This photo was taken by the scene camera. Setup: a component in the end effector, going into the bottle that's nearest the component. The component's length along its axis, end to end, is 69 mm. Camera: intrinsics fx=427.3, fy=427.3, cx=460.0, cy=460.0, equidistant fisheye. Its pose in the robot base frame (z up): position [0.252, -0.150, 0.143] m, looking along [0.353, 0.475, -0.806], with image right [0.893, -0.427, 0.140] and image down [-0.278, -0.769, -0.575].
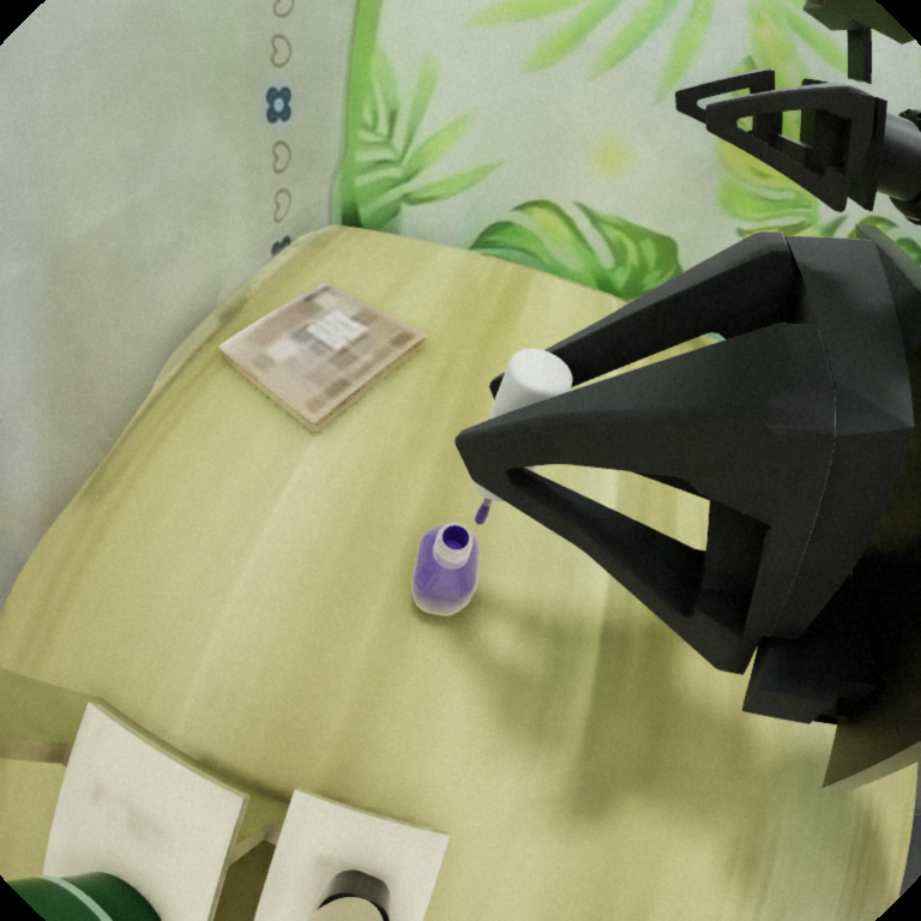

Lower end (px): [479, 521]
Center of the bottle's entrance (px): [455, 537]
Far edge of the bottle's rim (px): [459, 526]
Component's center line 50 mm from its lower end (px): [519, 425]
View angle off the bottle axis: 26°
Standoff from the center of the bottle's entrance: 6 mm
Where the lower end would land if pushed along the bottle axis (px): [476, 528]
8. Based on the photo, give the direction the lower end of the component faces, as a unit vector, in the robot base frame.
[-0.02, 0.00, -1.00]
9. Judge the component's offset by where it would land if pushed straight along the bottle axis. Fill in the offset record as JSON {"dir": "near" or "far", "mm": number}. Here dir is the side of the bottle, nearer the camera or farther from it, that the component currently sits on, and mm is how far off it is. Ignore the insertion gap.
{"dir": "far", "mm": 6}
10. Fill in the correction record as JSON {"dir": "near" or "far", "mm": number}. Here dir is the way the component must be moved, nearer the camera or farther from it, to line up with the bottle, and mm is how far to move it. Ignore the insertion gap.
{"dir": "near", "mm": 6}
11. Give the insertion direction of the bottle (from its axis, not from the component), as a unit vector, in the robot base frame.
[0.00, 0.00, -1.00]
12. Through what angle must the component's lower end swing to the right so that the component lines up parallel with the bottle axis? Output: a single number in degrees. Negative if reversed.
+1
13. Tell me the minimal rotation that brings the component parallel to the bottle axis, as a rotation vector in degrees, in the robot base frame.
[0, -1, 0]
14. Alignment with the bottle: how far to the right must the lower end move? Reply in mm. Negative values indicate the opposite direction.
-6
